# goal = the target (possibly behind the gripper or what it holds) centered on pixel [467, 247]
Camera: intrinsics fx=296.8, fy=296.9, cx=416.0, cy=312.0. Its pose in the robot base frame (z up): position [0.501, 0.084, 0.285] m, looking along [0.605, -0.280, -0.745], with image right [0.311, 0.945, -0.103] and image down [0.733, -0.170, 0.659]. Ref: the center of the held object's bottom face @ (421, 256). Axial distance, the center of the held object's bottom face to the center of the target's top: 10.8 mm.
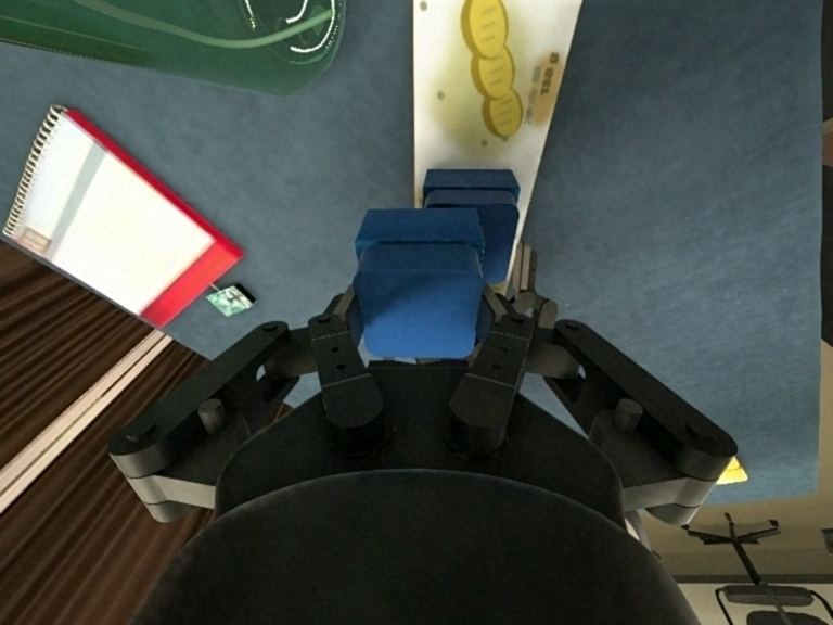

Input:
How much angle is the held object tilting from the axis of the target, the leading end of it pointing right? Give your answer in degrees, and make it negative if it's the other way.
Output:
-3.7

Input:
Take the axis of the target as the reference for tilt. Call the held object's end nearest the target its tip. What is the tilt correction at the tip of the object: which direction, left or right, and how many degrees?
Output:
Right, 3.7°

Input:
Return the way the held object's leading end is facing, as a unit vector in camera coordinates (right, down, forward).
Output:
[0.04, -0.67, 0.74]

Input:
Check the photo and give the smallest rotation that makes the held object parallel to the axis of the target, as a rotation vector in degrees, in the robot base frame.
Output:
[3, -2, 0]

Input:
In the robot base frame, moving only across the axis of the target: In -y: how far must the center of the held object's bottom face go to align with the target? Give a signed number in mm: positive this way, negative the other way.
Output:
-28.6

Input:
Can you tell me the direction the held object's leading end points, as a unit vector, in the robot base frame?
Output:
[-0.03, -0.06, -1.00]

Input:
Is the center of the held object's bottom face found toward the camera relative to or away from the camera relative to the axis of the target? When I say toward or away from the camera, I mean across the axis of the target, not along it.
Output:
Away

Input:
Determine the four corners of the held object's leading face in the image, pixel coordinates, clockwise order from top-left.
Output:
(366, 208), (476, 207), (466, 295), (378, 295)

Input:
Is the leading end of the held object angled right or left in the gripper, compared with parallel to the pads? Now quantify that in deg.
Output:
Right, 1.6°

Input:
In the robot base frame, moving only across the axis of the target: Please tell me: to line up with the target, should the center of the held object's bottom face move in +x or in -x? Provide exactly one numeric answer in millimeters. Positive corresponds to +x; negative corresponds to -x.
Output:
7.0

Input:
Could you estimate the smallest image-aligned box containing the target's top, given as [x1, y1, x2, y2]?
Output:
[422, 202, 522, 285]

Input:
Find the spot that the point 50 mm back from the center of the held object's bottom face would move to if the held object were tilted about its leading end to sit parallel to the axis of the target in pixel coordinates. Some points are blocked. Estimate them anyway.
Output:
(413, 306)

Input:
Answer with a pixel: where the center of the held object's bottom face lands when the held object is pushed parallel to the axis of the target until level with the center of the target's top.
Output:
(423, 248)

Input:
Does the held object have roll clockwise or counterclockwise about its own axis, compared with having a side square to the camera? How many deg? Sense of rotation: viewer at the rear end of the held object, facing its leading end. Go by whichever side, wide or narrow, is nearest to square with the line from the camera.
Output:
Counterclockwise, 2.9°

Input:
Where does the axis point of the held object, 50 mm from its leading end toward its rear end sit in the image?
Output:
(419, 307)

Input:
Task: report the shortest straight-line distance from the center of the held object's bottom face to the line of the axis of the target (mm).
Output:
29.4 mm
